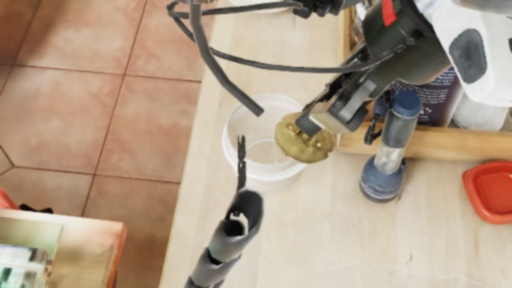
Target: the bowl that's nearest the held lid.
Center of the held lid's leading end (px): (304, 137)
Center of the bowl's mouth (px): (269, 128)
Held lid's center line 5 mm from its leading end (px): (305, 134)
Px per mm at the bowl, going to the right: 1.0
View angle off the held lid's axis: 37°
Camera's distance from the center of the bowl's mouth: 60.3 cm
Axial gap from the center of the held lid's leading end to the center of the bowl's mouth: 5.8 mm
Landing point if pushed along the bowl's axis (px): (304, 141)
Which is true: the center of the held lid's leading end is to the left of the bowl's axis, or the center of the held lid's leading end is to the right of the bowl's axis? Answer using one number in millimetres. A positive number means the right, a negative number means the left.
+34.7
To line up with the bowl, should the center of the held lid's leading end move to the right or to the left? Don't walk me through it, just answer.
Left
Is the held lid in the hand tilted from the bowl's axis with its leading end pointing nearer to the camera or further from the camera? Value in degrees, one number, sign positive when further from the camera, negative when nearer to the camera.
-2
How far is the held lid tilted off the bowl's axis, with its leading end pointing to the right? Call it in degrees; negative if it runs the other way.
-10
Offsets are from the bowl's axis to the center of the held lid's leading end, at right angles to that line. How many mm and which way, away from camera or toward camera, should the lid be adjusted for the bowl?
12.4 mm away from the camera.
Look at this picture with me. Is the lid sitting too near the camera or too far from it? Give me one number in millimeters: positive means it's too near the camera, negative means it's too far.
+12.4 mm
